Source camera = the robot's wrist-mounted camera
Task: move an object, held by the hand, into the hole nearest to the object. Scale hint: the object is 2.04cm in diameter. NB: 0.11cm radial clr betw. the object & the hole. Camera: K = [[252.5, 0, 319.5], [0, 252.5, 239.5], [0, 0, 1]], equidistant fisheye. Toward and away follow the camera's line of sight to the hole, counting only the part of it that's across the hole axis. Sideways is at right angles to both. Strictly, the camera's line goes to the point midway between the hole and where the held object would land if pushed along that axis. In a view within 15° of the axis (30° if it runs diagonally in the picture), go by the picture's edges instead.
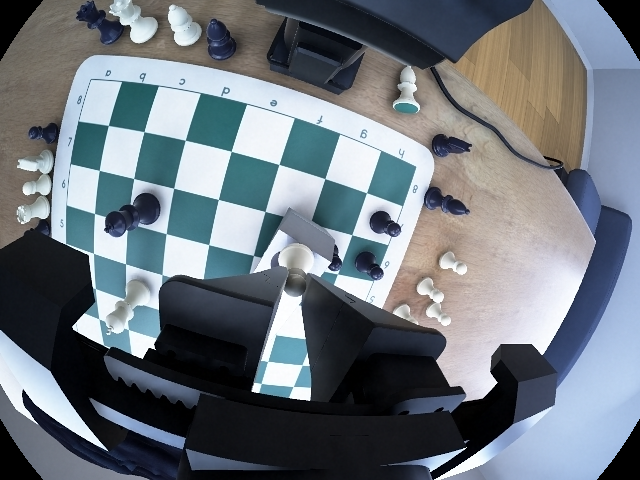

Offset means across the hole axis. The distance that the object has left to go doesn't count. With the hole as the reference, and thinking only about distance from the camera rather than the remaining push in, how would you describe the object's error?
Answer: Closer to the camera than the target
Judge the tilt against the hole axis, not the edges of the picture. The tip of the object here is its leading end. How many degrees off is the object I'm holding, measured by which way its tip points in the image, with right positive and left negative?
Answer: -11°
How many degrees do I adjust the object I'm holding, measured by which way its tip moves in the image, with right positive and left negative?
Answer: 11°
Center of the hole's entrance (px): (288, 266)
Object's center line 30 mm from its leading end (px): (294, 289)
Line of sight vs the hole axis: 31°
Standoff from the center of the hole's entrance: 3 mm
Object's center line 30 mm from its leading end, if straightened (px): (284, 284)
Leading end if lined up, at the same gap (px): (286, 269)
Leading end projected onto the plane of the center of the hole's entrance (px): (297, 255)
